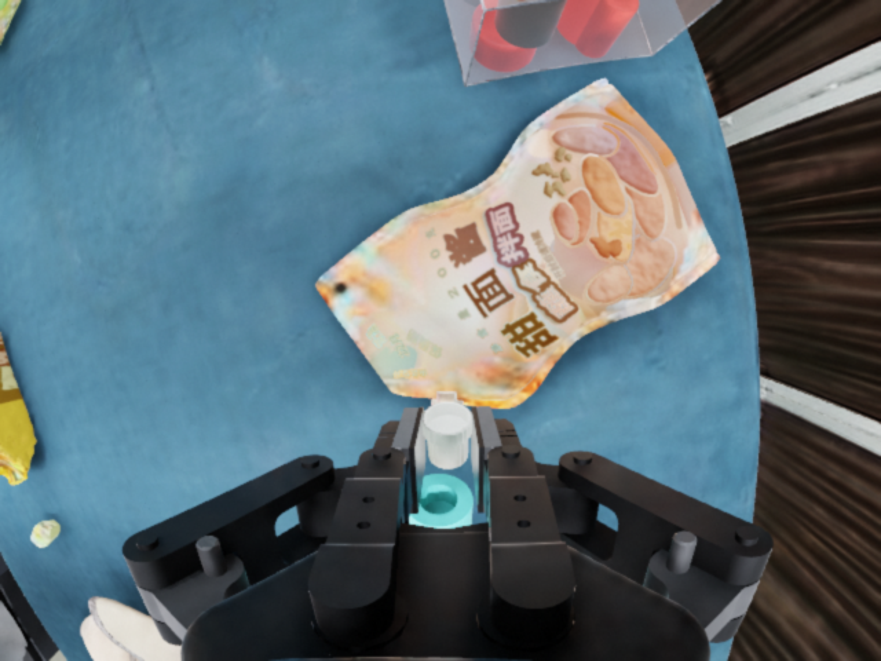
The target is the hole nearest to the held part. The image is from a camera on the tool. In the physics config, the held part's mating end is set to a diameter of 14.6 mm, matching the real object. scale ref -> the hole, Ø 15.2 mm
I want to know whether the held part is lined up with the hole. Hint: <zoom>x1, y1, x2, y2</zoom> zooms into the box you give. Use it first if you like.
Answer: <zoom>360, 370, 540, 550</zoom>
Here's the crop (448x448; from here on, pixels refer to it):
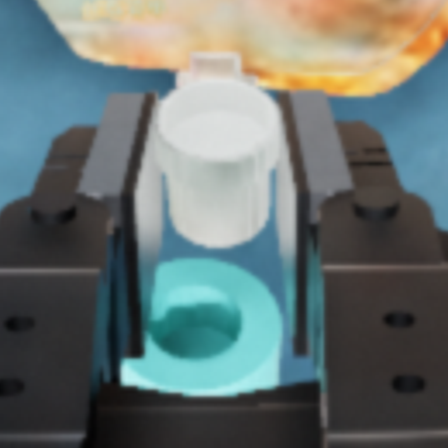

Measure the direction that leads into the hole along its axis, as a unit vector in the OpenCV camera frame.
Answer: [0.02, 0.85, 0.52]

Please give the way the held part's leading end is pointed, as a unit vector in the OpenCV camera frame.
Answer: [0.03, 0.86, 0.52]

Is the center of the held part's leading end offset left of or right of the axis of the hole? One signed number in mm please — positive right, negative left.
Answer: 4

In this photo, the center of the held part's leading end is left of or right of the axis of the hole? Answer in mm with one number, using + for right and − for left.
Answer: 4

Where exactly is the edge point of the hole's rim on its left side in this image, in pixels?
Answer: (146, 322)

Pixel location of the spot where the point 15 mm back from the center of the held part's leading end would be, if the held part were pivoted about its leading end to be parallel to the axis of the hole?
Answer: (219, 139)

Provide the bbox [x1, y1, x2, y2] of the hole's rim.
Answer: [146, 285, 242, 360]

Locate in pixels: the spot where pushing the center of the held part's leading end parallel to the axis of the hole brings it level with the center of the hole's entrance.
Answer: (219, 308)

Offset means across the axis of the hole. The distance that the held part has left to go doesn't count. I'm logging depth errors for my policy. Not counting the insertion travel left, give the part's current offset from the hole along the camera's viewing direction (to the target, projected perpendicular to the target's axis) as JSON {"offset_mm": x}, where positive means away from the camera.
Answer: {"offset_mm": 3}

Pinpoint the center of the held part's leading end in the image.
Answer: (219, 212)

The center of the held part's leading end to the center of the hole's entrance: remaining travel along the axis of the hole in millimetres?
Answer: 23 mm
